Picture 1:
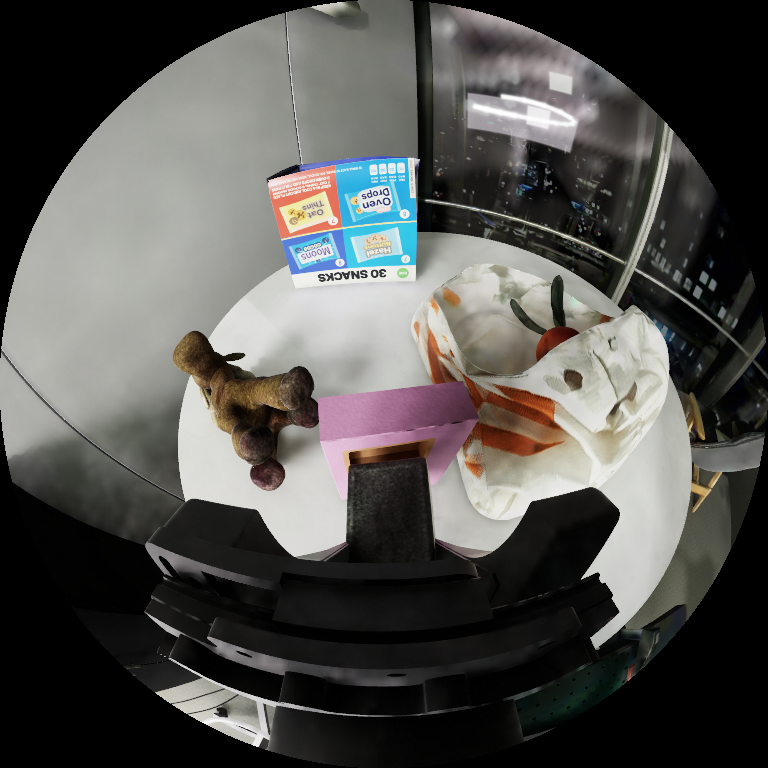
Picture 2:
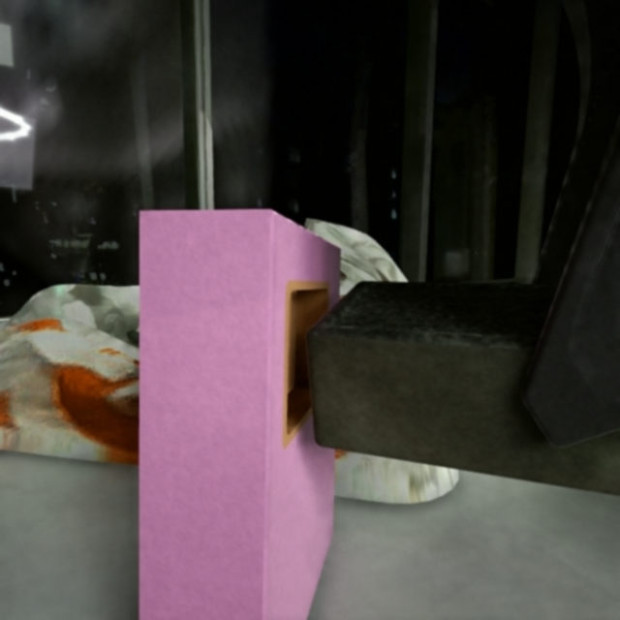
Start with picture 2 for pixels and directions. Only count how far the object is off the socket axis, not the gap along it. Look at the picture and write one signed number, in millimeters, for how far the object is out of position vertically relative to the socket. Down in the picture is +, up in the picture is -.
+0.7 mm

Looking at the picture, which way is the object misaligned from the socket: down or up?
Down

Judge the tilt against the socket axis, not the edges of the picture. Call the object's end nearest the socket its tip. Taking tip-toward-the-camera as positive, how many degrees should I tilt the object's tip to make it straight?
9 degrees

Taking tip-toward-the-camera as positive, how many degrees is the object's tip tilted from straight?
-9 degrees
